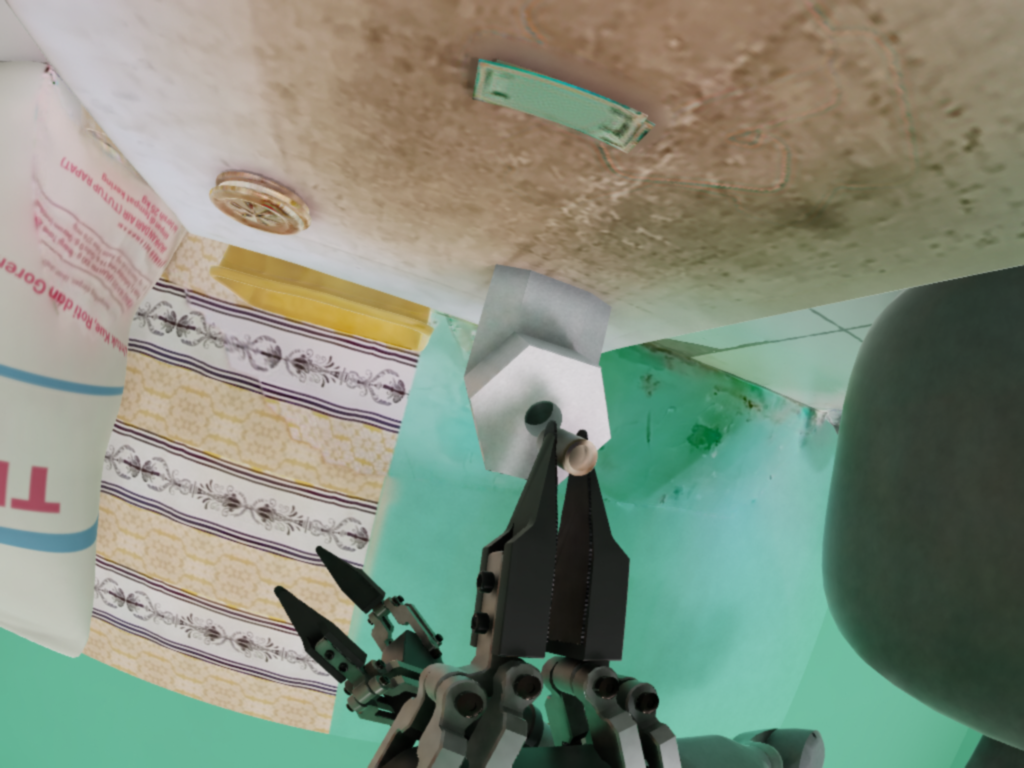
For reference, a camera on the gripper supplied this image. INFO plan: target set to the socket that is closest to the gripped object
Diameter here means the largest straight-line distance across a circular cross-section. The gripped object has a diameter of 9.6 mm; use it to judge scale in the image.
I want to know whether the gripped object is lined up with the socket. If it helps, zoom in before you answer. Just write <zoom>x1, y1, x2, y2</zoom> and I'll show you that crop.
<zoom>500, 380, 640, 520</zoom>
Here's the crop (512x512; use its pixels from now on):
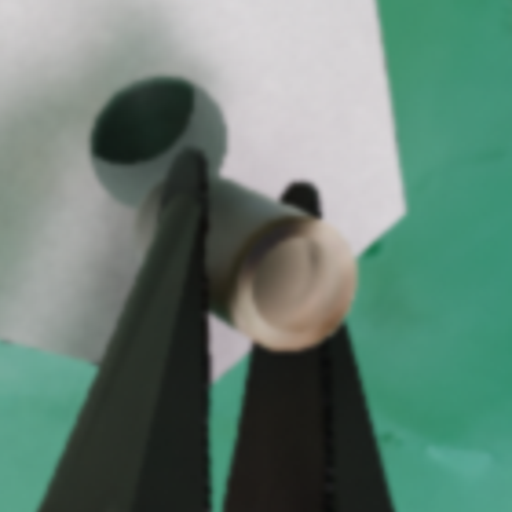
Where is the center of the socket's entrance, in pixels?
(159,144)
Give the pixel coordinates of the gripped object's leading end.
(188,227)
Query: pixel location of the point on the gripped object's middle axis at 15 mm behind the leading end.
(265,268)
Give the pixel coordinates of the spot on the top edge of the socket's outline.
(160,75)
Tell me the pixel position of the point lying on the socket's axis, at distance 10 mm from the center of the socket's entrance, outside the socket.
(187,184)
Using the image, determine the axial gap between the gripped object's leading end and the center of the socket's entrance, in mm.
6.4
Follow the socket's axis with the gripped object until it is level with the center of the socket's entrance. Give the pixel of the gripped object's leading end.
(170,200)
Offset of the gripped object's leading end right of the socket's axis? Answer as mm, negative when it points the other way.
+1.0
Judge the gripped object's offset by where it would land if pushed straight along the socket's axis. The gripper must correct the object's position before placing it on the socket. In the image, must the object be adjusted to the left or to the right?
To the left
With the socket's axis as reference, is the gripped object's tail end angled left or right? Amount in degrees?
8° right
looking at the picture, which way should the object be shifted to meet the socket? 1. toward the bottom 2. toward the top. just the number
2
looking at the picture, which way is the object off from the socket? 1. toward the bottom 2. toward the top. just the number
1
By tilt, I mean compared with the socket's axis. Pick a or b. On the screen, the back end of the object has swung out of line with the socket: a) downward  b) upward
b
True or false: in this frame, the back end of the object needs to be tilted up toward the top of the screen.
False
